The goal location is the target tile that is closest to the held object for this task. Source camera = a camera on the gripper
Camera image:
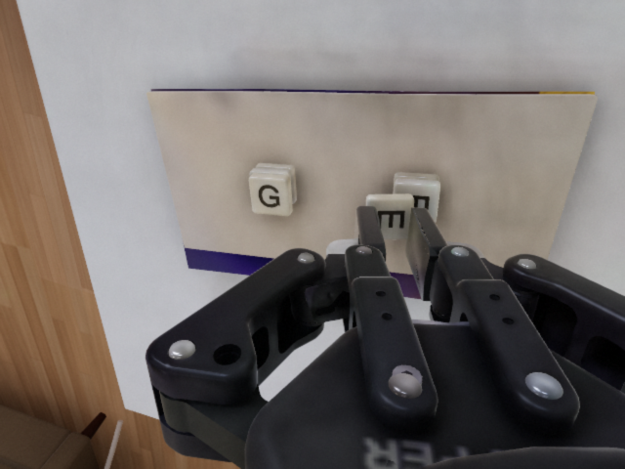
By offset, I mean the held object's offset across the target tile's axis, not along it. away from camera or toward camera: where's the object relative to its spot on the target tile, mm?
away from camera, 2.4 mm

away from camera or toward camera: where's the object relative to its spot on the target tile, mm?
away from camera, 2.4 mm
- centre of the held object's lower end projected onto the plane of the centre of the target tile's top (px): (390,204)
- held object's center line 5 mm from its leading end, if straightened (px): (386,220)
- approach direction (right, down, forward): [0.26, -0.50, 0.83]

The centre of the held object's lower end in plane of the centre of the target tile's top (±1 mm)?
no
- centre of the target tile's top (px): (415,203)
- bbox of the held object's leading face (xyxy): [364, 193, 412, 235]

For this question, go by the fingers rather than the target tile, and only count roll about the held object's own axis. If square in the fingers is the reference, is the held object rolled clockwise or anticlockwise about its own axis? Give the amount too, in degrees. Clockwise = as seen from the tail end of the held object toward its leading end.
anticlockwise, 2°

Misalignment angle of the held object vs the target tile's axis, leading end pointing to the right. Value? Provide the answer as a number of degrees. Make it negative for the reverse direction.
-13

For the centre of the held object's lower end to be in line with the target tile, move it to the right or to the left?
right
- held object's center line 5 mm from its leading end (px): (389,219)
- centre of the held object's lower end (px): (388,215)
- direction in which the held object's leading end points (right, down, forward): [0.04, -0.44, 0.90]
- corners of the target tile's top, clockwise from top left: (394,181), (441,184), (436,225), (391,221)

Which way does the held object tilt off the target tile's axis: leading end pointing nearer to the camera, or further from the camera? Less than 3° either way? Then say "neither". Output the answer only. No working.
further

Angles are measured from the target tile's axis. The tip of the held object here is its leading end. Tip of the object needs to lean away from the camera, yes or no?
No
